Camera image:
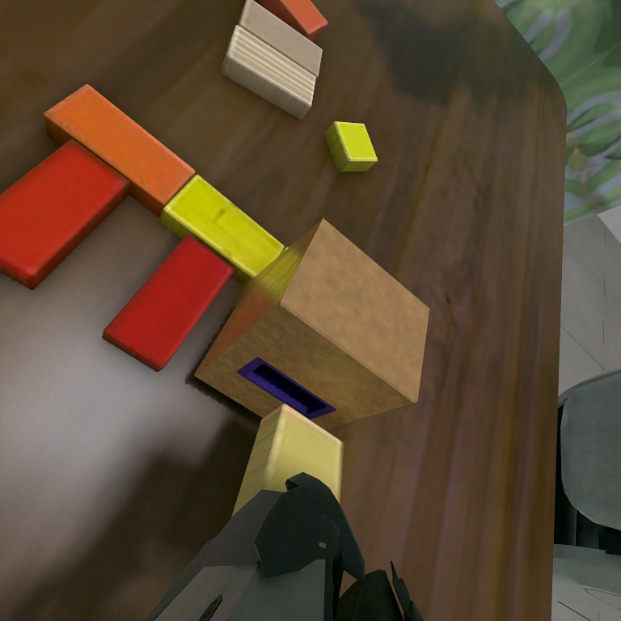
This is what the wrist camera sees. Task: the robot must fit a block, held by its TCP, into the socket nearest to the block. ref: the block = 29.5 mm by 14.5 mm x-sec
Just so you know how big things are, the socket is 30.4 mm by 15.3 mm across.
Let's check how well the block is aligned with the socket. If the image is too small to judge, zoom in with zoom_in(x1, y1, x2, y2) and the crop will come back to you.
zoom_in(210, 300, 410, 500)
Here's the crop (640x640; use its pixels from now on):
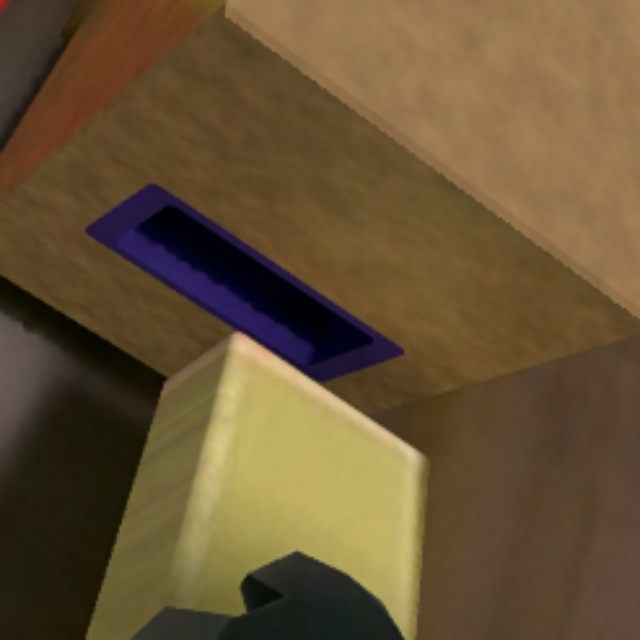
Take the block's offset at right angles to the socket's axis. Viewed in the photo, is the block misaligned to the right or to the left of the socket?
Right
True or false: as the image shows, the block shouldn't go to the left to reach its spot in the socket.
False
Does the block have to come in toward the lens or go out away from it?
in
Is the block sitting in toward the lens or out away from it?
out
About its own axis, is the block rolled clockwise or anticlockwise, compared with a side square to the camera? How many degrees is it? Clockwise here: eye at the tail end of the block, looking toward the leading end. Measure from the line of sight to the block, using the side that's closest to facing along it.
33° clockwise
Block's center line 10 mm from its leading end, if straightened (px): (269, 501)
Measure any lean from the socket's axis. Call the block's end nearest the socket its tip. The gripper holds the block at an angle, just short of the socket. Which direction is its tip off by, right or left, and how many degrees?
Left, 6 degrees
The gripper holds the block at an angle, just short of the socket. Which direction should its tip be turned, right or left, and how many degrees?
Right, 6 degrees
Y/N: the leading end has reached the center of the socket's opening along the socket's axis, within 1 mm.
No
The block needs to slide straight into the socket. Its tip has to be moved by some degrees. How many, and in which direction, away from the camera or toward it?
14 degrees, toward the camera.
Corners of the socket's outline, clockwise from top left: (111, 242), (171, 203), (377, 341), (306, 367)
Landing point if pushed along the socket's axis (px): (324, 342)
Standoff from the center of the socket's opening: 10.0 mm
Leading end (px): (298, 418)
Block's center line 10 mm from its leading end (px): (283, 494)
